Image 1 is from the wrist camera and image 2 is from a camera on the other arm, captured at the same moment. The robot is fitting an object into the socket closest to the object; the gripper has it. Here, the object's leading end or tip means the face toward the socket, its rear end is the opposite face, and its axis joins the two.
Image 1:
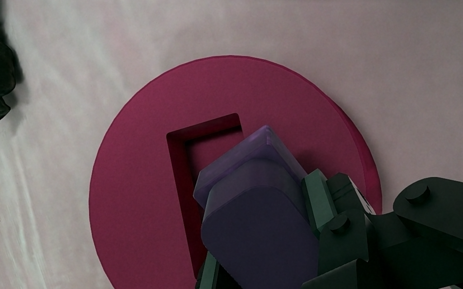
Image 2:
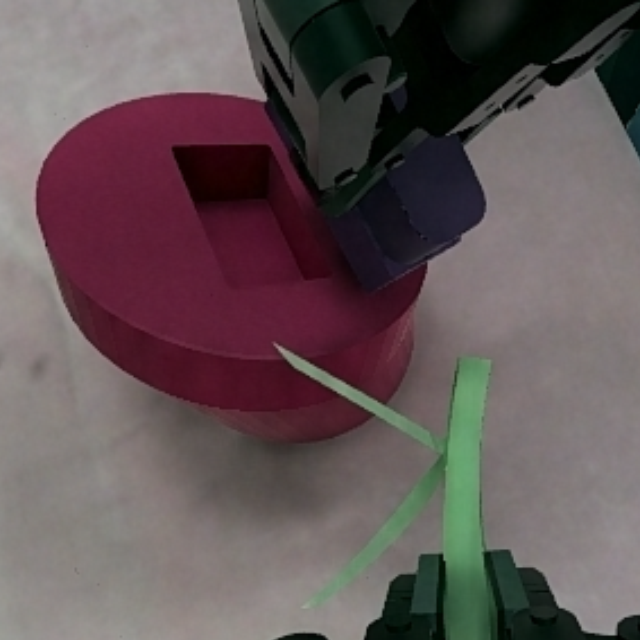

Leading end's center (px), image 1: (283, 211)
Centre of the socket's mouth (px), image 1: (216, 195)
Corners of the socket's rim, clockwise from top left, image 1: (165, 133), (237, 111), (274, 263), (195, 281)
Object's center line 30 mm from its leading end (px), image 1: (289, 258)
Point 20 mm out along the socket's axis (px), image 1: (201, 193)
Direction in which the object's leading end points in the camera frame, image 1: [0.05, -0.34, 0.94]
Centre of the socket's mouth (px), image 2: (250, 210)
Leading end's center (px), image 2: (355, 186)
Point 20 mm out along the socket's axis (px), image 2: (252, 157)
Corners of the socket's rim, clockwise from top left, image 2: (169, 145), (269, 144), (334, 276), (228, 289)
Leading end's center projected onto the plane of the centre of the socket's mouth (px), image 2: (346, 233)
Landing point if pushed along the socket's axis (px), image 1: (290, 212)

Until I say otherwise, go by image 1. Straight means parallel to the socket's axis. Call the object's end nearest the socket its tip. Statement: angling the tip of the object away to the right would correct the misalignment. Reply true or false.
true

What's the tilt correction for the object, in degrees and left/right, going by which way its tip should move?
10° right

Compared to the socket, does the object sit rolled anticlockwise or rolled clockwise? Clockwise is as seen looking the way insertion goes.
Anticlockwise

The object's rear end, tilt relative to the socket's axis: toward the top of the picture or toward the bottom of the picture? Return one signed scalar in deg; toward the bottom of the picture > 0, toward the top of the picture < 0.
+28

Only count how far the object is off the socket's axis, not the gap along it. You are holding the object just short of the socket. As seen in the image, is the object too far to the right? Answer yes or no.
Yes

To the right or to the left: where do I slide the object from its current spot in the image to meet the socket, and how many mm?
To the left, 32 mm

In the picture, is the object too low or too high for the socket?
It's too low in the picture.

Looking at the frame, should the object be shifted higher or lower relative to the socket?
Higher

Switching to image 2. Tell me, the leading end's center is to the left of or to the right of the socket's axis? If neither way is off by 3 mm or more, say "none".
Right

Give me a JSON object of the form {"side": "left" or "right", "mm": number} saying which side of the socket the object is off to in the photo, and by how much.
{"side": "right", "mm": 33}

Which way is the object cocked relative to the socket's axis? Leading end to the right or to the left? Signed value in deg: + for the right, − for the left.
-15

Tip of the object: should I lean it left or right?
Right.
